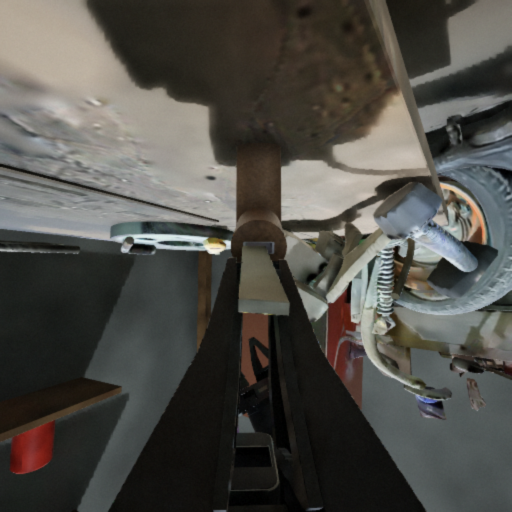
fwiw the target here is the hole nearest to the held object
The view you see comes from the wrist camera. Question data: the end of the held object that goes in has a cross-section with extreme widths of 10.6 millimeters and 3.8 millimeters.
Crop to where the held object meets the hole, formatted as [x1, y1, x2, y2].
[200, 210, 300, 310]
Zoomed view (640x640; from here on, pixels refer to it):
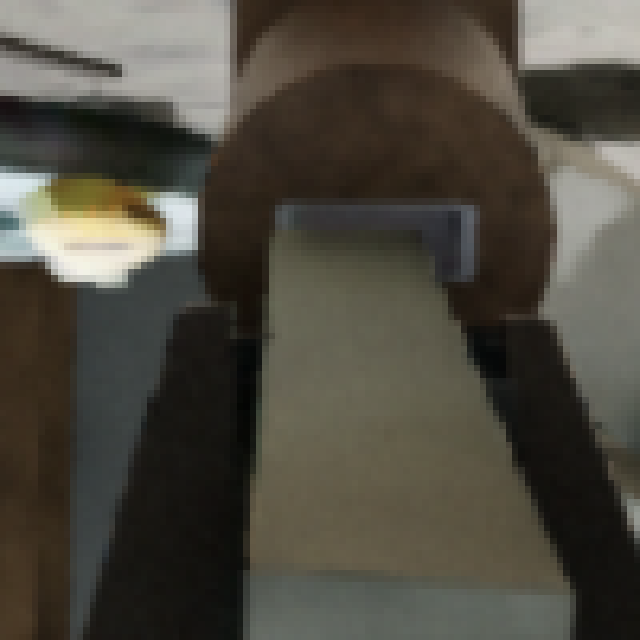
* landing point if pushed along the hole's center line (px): (346, 245)
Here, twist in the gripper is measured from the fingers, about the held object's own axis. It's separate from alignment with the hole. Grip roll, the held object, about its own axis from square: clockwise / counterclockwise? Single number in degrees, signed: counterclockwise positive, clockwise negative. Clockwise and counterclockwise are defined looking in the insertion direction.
0
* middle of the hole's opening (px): (375, 242)
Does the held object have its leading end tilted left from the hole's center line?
yes
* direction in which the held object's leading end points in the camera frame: [-0.05, -0.29, 0.96]
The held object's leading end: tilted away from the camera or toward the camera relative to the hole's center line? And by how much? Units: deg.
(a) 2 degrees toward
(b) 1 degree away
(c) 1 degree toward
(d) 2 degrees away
d
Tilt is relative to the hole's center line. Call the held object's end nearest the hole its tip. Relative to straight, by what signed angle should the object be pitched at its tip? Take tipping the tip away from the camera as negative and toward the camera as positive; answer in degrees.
+2°
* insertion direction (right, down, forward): [0.01, -0.33, 0.95]
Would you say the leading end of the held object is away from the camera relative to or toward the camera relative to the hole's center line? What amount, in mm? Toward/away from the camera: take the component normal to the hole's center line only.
away, 0.3 mm
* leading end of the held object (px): (345, 255)
